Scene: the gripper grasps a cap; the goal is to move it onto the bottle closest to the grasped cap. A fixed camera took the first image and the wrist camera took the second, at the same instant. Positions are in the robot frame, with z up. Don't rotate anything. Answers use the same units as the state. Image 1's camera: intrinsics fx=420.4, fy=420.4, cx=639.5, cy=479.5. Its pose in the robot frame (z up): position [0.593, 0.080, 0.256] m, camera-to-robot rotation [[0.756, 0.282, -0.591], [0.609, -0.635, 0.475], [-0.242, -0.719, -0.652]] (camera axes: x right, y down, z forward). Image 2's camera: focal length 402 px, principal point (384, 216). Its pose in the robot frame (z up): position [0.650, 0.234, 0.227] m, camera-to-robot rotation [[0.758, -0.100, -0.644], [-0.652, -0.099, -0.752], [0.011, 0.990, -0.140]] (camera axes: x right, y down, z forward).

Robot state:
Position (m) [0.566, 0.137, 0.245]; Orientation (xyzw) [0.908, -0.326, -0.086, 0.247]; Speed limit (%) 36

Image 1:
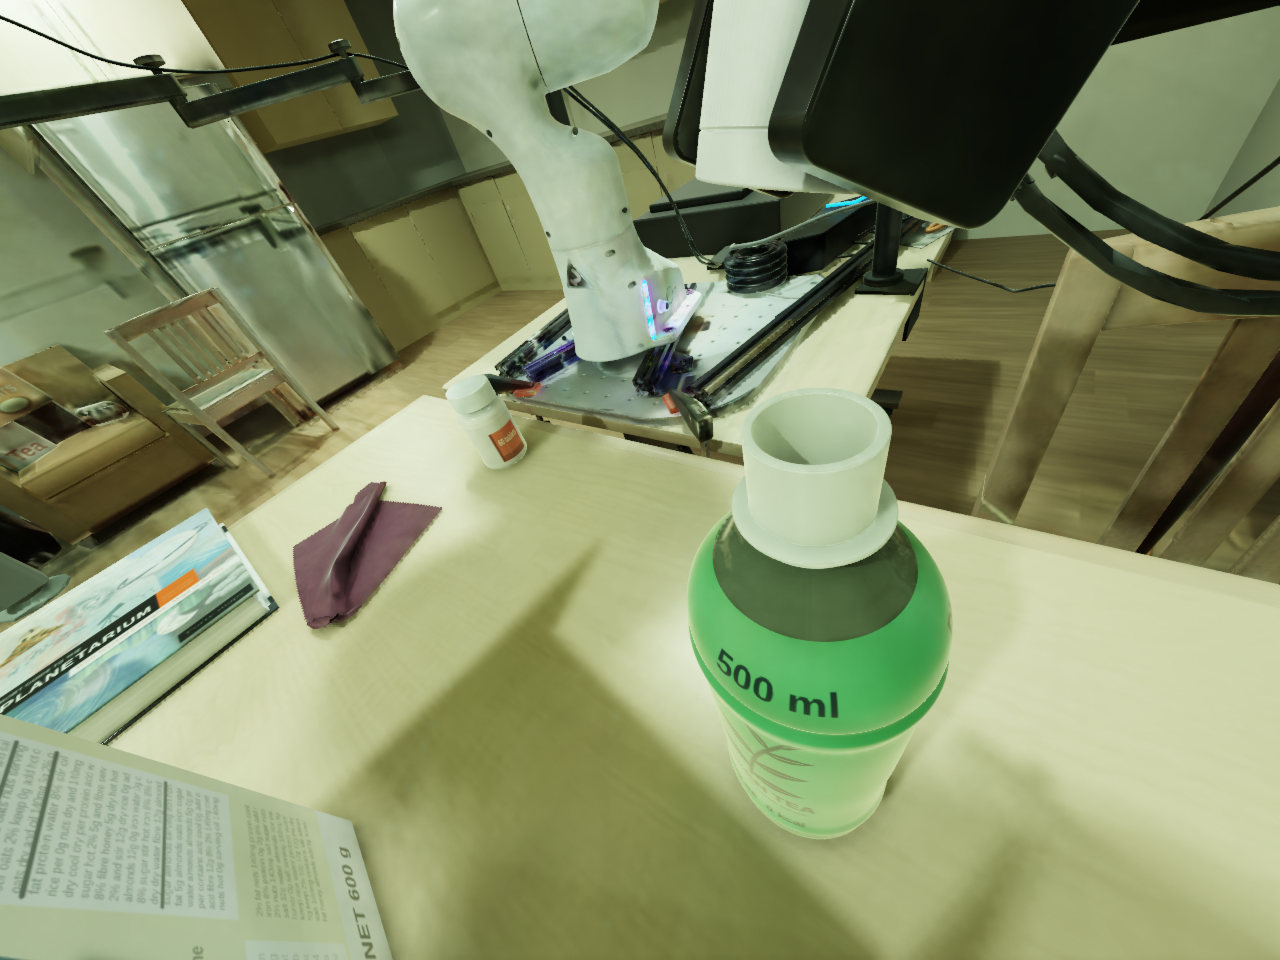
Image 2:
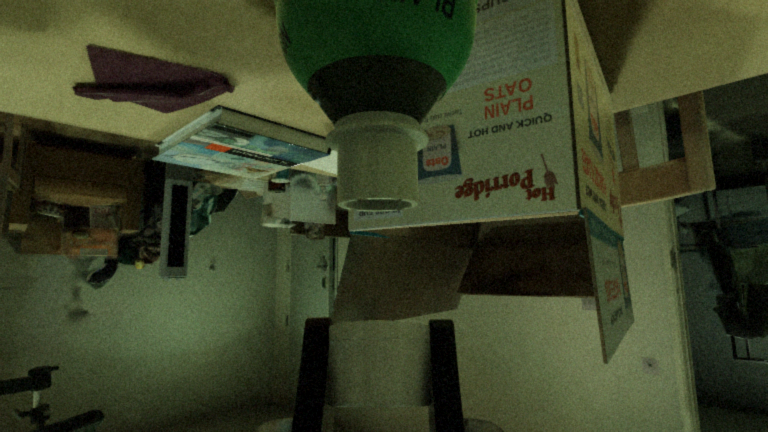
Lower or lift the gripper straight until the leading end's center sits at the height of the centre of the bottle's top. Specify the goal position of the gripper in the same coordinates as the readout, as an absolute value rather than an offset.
[0.566, 0.137, 0.208]
